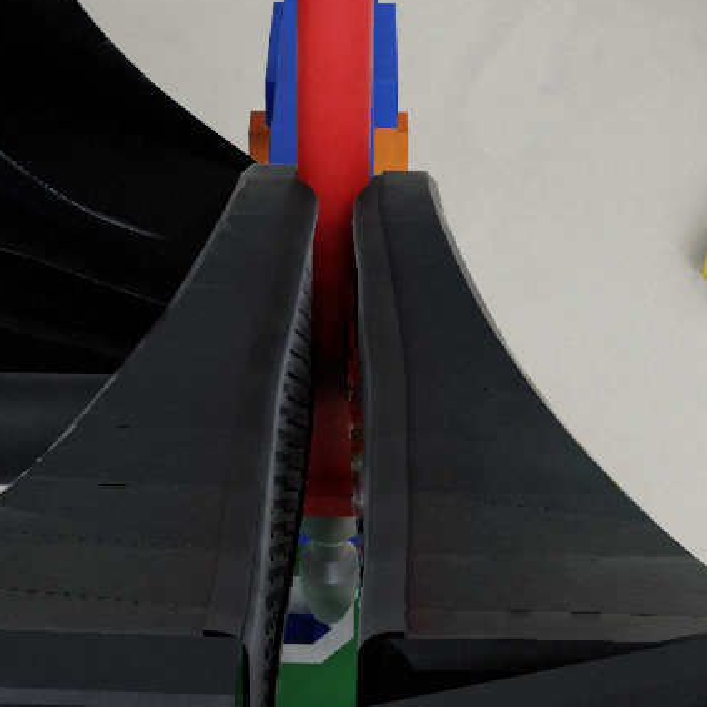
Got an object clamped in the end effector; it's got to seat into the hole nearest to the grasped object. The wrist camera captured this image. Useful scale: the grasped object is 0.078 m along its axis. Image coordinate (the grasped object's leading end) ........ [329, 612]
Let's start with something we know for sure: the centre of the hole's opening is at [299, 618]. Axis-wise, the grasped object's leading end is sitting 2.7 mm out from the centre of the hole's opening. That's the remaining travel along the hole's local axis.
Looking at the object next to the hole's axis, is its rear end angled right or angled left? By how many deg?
0°

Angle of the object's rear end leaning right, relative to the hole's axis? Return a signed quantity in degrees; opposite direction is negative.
0

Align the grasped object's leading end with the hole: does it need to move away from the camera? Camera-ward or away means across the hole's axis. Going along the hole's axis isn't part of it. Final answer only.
Yes

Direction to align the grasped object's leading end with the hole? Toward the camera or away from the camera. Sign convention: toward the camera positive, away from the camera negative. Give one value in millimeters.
-2

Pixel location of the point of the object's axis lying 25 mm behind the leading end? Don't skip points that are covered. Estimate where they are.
[330, 423]

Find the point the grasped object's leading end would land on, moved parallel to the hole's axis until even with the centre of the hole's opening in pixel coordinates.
[328, 632]
